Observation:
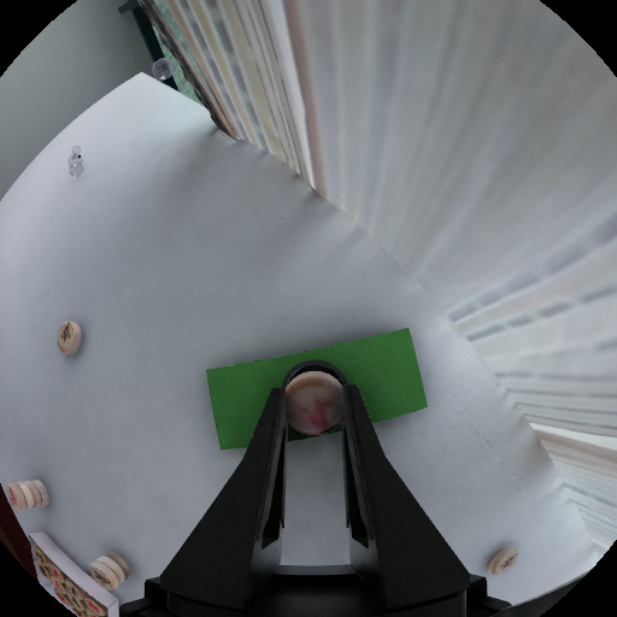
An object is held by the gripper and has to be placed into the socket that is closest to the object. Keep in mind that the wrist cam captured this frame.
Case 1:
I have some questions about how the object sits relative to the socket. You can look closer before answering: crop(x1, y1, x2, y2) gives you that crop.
crop(260, 340, 400, 480)
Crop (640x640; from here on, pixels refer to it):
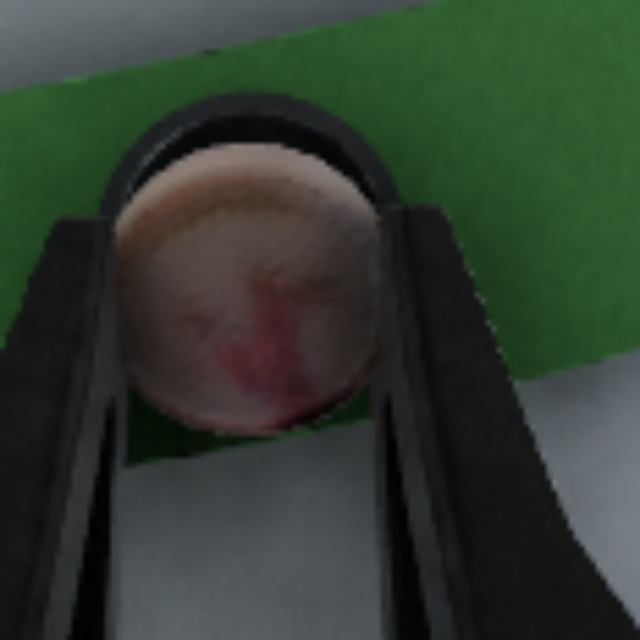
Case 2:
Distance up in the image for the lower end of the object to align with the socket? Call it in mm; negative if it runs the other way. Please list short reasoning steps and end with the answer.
Leading end at [249, 271], socket at [251, 246]
Gap along the axis ≈ 11.9 mm
Pushed straight in, it lands at [250, 263]
Its miss has a component of 17.9 px down in the image
Scale that way ≈ 9.53 px/mm
Offset = 17.9 / 9.53 = 1.9 mm
Answer: 1.9
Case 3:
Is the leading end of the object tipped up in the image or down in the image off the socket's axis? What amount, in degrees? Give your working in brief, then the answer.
Leading end at [249, 271]
10 mm back along its center line: [248, 313]
If it were straight, that would be at [247, 279]
The difference has a component of 34.0 px down in the image
At about 11.44 px/mm, that's 34.0 / 11.44 = 3.0 mm
Its back end leans asin(3.0 / 10) = 17° that way, so its leading end points up in the image
Answer: Up, 17°
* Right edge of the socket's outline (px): [389, 243]
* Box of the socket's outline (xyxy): [114, 110, 388, 379]
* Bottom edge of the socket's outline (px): [251, 380]
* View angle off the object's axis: 21°
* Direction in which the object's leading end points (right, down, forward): [0.03, -0.03, 1.00]
